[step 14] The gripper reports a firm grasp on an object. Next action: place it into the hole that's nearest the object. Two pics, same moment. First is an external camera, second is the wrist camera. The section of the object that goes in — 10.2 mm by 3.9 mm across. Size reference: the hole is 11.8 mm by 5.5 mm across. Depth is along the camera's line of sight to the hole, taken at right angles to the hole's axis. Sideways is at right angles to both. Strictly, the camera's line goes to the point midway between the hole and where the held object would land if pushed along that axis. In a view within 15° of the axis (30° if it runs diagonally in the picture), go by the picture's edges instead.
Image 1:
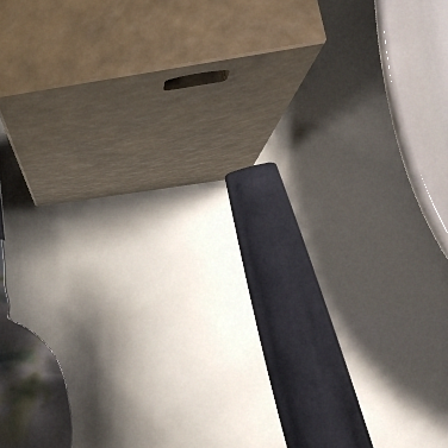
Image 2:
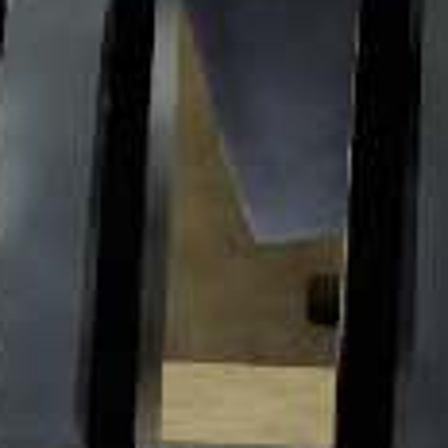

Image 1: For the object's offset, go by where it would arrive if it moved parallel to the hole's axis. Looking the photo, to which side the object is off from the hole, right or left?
Right

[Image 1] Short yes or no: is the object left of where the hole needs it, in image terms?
No

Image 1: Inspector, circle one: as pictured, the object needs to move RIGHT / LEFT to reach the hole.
Left

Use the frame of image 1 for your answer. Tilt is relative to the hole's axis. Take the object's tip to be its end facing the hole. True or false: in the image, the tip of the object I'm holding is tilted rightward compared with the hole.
False

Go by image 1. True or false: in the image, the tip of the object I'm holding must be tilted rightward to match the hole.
True

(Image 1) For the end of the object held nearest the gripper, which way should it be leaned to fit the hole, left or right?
left

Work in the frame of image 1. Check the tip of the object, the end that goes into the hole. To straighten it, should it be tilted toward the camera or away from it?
Toward the camera

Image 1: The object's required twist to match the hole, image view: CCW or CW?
CW

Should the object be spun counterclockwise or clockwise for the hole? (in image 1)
Clockwise

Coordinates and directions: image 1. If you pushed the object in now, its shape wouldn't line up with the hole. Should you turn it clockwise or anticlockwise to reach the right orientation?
Turn it clockwise.

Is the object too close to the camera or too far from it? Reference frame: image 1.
Too far

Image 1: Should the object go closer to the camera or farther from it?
Closer

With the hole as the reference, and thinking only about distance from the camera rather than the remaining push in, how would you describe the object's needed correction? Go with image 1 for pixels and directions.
Closer to the camera
